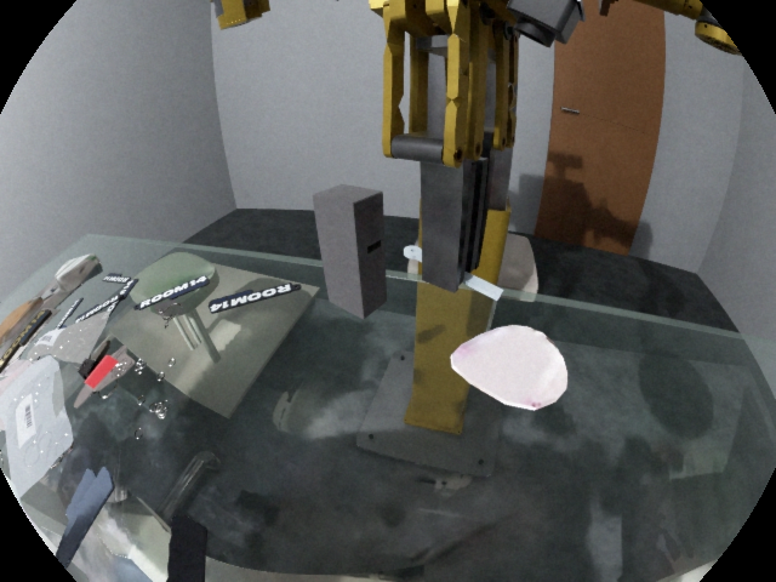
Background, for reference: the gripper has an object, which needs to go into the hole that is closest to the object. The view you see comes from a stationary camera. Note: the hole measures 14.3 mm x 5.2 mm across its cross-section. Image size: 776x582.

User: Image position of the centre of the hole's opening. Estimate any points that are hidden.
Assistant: (374, 246)

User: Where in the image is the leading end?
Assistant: (405, 248)

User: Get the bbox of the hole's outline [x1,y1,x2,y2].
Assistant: [367, 239, 381, 254]

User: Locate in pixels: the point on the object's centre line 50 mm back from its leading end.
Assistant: (475, 282)

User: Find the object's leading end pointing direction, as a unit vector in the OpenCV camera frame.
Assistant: [-0.79, -0.45, 0.43]

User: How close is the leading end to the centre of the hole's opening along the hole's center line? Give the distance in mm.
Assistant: 26 mm

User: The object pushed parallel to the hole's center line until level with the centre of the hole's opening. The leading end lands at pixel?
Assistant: (374, 238)

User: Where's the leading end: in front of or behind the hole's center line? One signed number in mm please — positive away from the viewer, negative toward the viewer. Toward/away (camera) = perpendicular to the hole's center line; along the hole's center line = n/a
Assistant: -3

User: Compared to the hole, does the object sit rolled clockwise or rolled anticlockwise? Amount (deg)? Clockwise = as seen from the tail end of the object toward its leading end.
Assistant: Can't tell exactly from this view: probably between 22° clockwise and 7° anticlockwise. A closer look or another angle would help.

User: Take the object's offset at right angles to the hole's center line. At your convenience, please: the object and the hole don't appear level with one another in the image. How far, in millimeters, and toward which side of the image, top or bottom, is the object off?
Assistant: Toward the top, 5 mm

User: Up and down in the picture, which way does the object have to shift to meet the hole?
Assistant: Down

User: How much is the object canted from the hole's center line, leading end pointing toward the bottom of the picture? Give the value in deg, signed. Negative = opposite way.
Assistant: -6

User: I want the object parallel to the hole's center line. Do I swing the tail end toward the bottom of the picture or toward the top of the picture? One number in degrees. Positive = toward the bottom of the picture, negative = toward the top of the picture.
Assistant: -6

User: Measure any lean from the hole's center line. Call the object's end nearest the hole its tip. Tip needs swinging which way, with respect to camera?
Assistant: Away from the camera.

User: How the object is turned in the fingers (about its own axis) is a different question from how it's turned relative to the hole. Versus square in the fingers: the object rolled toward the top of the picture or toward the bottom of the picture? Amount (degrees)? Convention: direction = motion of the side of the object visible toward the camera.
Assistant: Unclear from this view: somewhere between 4° up and 25° down. I'd look again from closer, or from another side.
